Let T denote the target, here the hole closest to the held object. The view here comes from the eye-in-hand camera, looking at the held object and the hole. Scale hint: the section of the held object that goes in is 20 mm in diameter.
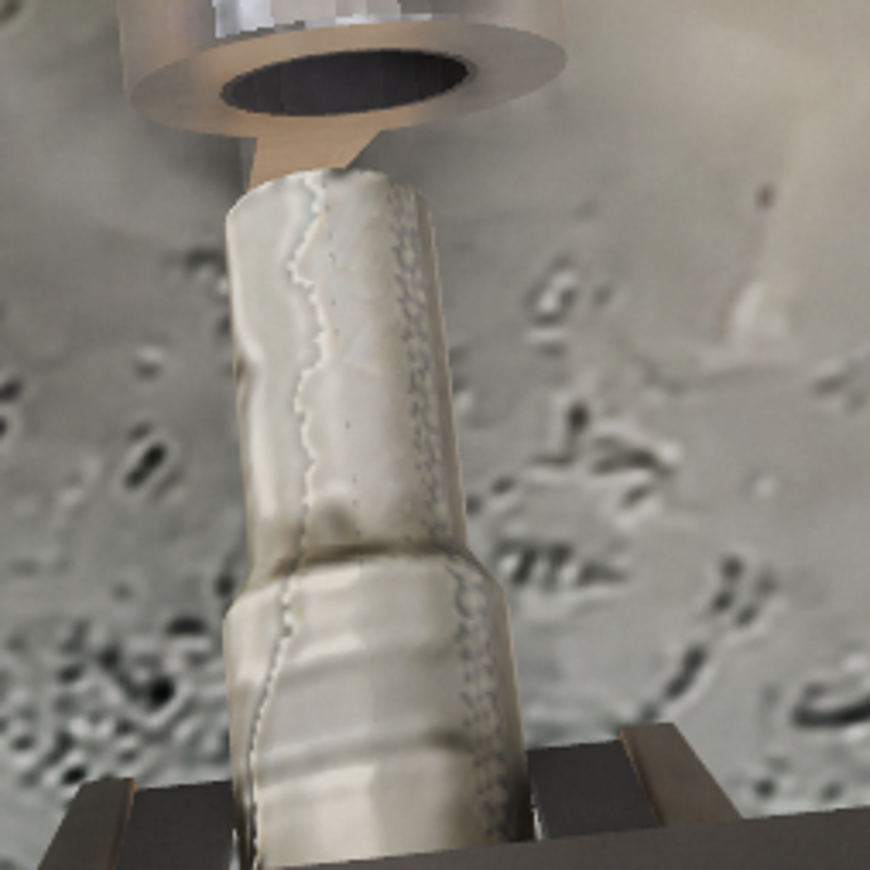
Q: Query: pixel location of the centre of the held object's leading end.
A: [326, 214]
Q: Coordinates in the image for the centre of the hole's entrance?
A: [349, 84]
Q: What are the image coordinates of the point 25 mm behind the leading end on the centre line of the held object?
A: [353, 485]
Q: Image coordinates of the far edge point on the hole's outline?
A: [351, 112]
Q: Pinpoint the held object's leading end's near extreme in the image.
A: [321, 166]
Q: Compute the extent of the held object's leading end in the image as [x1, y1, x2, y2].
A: [223, 165, 430, 259]
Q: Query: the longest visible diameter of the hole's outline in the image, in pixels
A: 237
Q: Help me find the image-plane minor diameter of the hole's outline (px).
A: 58
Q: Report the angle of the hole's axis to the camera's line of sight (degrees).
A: 76
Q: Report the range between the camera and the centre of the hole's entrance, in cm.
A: 19.8 cm
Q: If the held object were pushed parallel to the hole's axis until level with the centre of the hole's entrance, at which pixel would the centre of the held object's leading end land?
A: [314, 87]
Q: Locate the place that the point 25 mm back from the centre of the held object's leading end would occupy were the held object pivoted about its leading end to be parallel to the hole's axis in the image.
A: [354, 501]
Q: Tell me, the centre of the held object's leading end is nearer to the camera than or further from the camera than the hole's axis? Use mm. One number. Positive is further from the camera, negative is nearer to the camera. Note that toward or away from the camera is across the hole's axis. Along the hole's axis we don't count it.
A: 0.0
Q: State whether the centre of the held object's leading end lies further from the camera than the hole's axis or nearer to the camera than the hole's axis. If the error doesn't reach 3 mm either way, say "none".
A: none
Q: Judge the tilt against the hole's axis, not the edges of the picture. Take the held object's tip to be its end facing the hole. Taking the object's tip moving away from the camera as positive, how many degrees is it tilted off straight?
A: 15°
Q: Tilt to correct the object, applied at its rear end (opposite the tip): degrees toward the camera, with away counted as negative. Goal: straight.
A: -15°
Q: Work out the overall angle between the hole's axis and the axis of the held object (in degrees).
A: 15
